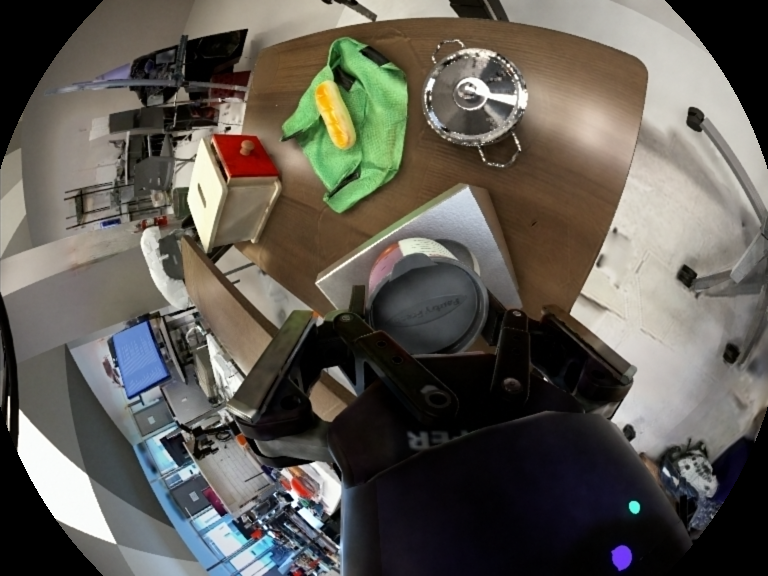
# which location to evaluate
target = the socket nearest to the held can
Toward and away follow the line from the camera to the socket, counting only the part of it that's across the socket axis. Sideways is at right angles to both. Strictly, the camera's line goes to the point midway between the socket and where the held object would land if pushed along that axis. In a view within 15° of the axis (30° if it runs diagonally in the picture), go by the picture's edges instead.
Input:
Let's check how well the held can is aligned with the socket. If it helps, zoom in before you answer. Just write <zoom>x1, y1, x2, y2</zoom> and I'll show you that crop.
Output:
<zoom>290, 150, 550, 410</zoom>
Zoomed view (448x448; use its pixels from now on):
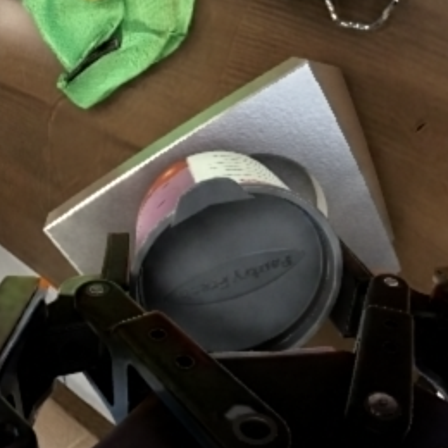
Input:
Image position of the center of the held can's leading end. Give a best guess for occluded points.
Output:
[214, 225]
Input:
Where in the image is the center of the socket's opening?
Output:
[255, 229]
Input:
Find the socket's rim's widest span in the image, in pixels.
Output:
157
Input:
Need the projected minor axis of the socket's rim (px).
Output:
136
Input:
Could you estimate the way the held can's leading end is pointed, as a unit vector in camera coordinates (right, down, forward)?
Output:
[-0.05, -0.41, 0.91]
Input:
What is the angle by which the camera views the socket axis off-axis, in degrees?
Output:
29
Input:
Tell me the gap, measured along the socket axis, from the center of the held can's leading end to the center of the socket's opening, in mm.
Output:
2.9
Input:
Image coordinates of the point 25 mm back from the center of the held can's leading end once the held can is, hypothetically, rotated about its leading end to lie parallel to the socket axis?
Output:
[226, 253]
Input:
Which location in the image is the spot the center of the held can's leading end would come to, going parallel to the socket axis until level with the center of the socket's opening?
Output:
[212, 222]
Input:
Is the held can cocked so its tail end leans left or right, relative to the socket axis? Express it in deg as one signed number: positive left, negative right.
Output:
1
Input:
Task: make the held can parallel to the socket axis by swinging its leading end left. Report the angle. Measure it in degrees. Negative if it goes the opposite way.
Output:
1
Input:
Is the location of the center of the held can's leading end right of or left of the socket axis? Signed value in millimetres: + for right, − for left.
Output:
-13.8
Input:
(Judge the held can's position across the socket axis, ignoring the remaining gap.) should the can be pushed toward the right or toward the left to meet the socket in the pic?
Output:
toward the right
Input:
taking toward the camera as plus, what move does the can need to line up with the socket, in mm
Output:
-12.1 mm
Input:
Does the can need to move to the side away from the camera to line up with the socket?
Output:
Yes
